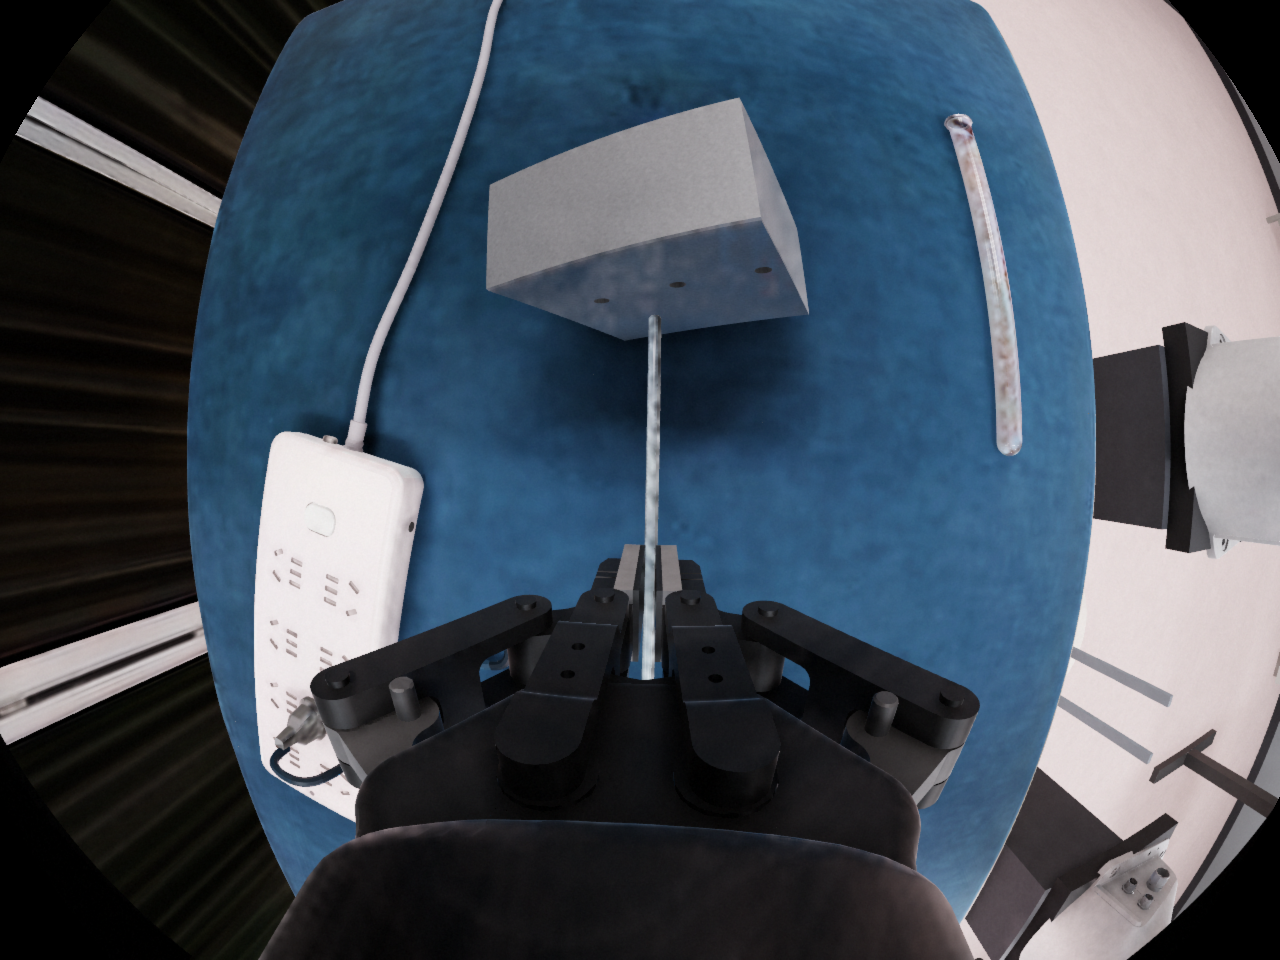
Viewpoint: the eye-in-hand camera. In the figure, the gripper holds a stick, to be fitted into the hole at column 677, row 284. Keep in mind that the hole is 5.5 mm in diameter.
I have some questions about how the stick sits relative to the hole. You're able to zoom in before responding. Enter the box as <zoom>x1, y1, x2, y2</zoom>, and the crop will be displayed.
<zoom>580, 270, 730, 420</zoom>
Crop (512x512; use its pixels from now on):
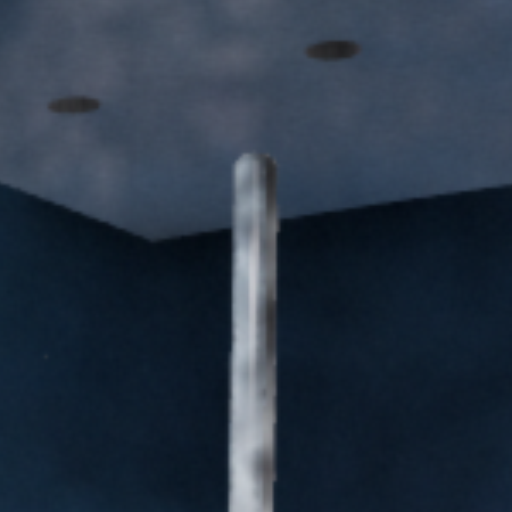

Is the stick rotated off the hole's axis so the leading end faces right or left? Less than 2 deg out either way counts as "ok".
right

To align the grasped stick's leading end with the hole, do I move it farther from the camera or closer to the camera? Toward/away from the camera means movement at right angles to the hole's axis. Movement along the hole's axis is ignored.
closer

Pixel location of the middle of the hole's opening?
(333, 50)

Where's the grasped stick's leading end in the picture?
(256, 156)

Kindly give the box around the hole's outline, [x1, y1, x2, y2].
[304, 40, 362, 60]

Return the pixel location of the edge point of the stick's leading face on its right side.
(278, 156)

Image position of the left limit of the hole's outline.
(304, 52)

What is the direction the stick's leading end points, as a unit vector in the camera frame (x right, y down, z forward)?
[0.02, -1.00, 0.01]

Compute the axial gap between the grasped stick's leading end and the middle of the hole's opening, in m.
0.0079 m

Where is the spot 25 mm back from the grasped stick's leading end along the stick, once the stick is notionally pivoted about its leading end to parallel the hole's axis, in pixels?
(272, 401)

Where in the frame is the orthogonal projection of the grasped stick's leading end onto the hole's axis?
(339, 127)

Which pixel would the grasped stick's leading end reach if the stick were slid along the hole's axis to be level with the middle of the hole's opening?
(251, 82)
